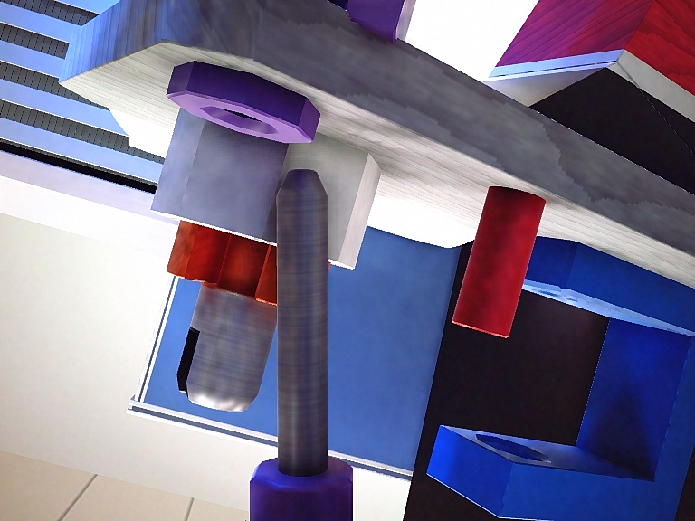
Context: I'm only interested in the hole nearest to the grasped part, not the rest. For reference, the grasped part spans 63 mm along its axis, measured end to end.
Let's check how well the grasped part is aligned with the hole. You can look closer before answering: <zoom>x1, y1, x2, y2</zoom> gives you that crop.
<zoom>160, 0, 490, 330</zoom>
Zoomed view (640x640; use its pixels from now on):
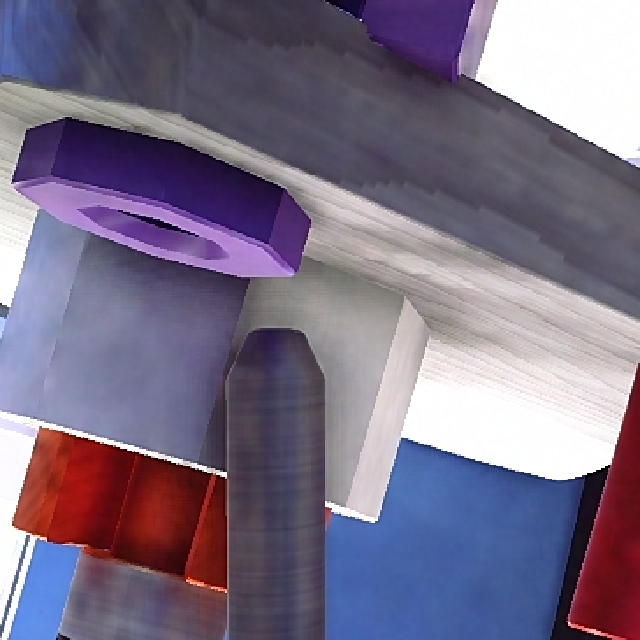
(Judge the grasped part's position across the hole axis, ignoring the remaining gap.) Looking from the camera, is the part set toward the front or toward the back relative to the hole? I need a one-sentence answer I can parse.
It is set toward the back.
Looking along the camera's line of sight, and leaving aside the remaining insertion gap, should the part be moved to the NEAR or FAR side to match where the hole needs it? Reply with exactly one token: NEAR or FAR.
NEAR
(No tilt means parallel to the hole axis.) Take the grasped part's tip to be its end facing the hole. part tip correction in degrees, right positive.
16.1
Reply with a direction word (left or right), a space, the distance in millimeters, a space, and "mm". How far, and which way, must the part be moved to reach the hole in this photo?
left 9.6 mm
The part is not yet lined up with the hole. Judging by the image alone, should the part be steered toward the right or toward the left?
Toward the left
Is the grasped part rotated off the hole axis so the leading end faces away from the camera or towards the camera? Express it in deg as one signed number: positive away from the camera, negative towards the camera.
-2.5
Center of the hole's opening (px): [155, 233]
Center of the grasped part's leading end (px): [276, 329]
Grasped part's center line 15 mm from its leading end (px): [276, 542]
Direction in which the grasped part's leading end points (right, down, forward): [0.00, -1.00, -0.06]
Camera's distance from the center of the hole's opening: 9.6 cm
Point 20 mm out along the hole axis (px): [71, 523]
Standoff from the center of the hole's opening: 3.3 mm
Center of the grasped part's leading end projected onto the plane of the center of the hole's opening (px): [288, 285]
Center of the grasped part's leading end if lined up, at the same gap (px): [141, 280]
